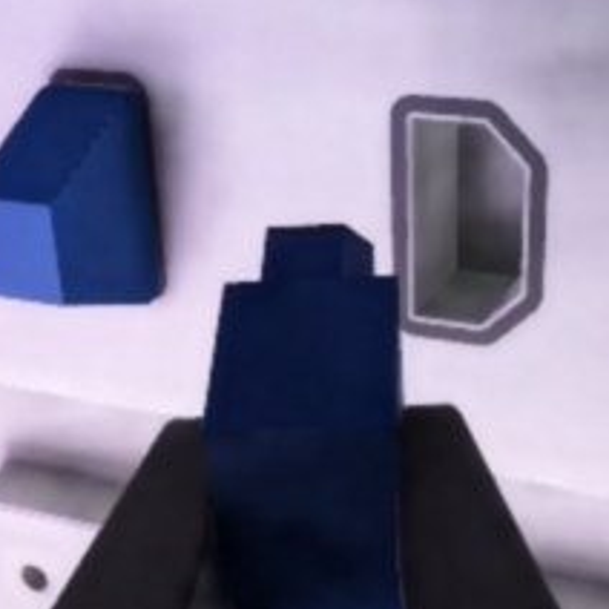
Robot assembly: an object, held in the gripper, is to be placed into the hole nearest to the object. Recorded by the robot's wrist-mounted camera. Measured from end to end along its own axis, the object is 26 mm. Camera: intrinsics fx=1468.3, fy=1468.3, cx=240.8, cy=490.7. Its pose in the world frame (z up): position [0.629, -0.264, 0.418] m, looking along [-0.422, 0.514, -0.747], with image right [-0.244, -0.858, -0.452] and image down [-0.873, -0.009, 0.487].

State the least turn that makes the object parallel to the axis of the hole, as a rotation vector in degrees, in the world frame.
[-18, 16, 0]
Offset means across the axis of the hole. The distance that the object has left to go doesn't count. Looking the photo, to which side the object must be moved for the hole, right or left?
Right
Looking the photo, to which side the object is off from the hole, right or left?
Left
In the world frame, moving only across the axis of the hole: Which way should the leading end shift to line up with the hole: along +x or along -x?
-x
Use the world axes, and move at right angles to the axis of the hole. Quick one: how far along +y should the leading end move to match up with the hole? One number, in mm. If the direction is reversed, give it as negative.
-4.5
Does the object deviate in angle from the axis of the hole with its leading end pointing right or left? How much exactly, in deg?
Left, 22°
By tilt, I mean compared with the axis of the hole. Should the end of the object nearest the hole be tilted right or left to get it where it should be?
right
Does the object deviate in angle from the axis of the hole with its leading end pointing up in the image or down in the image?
Up
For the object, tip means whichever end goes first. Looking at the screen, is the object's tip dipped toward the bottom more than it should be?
No
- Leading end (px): (326, 313)
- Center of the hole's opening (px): (466, 228)
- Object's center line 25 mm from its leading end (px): (311, 537)
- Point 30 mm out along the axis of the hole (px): (327, 374)
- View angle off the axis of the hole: 28°
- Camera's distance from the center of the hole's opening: 13.3 cm
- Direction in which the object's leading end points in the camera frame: [0.08, -0.69, 0.72]
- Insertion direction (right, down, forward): [0.45, -0.49, 0.75]
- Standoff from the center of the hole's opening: 19.9 mm
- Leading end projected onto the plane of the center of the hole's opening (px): (417, 225)
